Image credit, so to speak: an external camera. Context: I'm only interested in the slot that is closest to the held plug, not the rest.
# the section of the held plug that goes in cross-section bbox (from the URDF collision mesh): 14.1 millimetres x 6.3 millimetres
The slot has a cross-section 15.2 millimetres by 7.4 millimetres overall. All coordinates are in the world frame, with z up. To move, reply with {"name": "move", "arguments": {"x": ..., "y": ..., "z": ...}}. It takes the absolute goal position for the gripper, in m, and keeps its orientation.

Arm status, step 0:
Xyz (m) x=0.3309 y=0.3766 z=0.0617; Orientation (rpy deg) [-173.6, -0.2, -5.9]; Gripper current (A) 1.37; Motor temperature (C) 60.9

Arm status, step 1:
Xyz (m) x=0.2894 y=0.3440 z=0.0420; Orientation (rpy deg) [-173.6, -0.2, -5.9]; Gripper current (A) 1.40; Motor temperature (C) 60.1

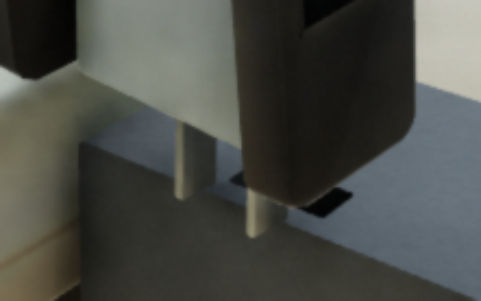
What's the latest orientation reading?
[-173.6, -0.2, -5.9]
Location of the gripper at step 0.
x=0.3309 y=0.3766 z=0.0617
